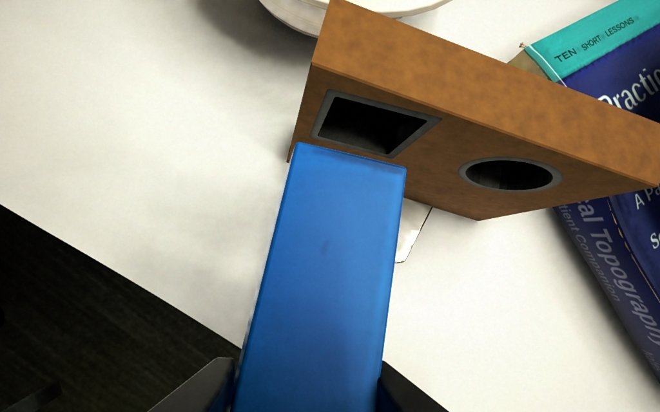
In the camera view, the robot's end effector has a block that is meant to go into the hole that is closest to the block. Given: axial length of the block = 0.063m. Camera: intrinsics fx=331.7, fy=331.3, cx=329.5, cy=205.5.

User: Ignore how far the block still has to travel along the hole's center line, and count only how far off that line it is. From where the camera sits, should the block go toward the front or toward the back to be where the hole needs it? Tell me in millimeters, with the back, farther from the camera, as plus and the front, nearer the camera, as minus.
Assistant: +18.8 mm
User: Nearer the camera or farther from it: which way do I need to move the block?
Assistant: Farther from it.
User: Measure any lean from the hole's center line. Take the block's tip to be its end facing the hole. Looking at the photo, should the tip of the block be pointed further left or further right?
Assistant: It should be pointed further right.
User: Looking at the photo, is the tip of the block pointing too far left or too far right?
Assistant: It's pointing too far left.
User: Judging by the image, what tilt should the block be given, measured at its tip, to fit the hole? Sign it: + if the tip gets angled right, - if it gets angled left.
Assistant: 3°
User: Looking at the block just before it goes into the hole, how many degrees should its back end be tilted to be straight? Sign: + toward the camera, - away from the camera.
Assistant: -4°
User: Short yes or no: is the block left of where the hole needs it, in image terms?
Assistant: Yes
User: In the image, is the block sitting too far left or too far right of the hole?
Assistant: Left
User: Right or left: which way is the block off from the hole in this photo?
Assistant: It's off to the left.
